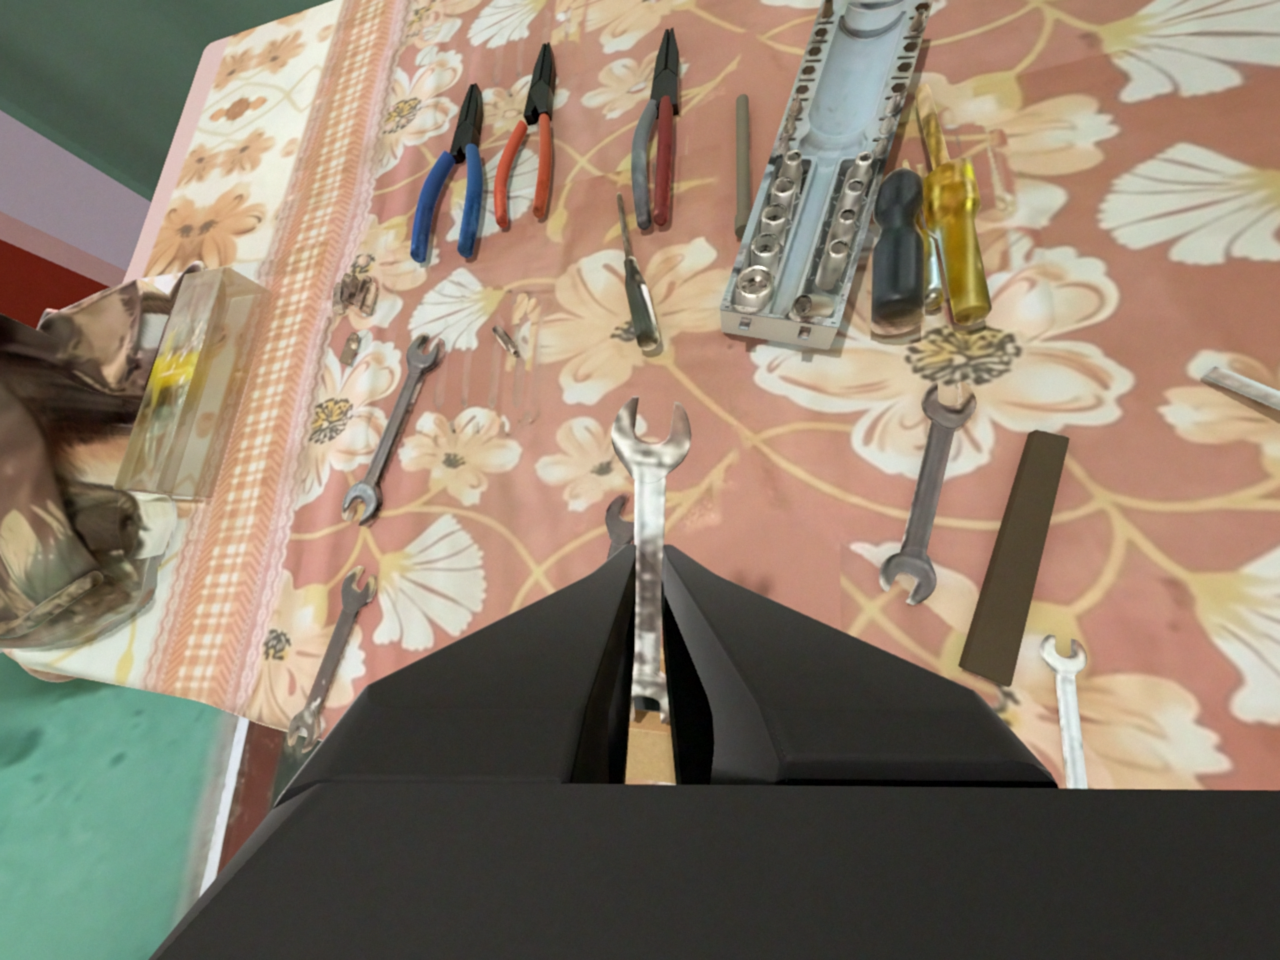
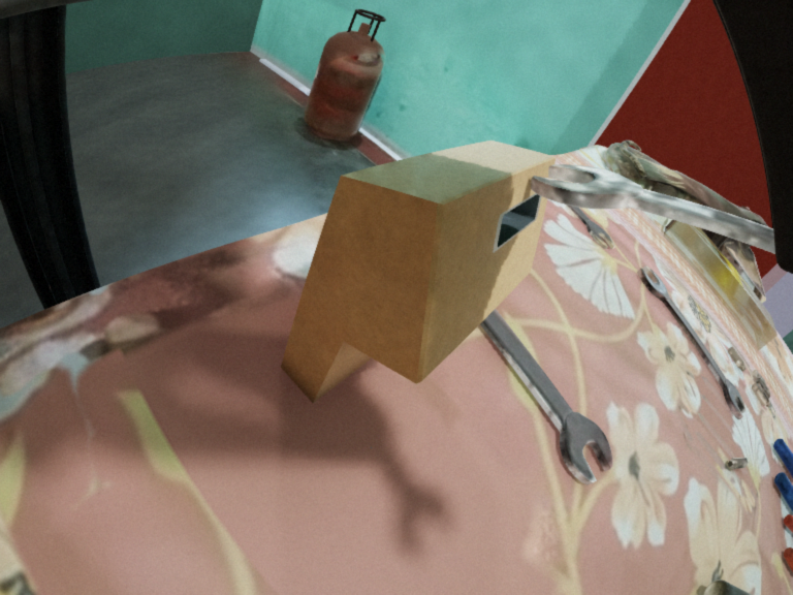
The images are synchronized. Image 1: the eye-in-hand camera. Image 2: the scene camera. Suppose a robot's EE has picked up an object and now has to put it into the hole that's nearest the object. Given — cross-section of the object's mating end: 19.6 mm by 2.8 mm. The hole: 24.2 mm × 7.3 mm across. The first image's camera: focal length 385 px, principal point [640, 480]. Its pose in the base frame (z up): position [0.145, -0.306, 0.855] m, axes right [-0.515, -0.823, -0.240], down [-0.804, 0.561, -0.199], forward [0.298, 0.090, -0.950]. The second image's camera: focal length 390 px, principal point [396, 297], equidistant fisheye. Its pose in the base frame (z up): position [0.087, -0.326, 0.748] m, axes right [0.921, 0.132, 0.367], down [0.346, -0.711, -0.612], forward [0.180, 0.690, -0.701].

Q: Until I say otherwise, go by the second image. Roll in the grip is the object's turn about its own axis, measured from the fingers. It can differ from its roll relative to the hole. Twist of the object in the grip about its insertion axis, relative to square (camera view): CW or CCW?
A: CW
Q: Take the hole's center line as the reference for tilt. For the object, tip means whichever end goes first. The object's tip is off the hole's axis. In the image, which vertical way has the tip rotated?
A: Down
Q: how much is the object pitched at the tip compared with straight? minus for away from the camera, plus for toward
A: -9°
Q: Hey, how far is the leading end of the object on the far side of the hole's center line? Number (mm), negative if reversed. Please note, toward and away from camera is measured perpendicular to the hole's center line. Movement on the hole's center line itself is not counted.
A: -6
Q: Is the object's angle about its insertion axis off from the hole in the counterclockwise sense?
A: Yes.
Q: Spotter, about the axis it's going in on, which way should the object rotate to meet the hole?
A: Clockwise
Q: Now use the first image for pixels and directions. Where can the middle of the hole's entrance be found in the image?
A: [645, 701]
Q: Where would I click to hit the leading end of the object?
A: [646, 719]
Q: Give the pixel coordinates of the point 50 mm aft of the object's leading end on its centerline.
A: [650, 587]
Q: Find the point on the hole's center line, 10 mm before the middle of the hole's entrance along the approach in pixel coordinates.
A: [643, 676]
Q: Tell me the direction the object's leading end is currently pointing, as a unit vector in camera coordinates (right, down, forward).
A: [-0.02, 0.94, 0.34]
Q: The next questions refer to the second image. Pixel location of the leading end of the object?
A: [541, 175]
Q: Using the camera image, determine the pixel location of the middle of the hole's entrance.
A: [521, 217]
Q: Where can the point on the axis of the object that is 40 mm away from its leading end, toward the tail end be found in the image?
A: [735, 226]
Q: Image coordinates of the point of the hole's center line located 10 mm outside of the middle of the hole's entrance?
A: [562, 231]
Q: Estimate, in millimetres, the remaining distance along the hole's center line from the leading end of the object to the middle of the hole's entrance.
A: 4 mm
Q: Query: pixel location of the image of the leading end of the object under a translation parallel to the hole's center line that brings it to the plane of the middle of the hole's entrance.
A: [525, 171]
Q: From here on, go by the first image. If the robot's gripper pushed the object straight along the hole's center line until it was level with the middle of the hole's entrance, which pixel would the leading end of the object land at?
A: [647, 729]
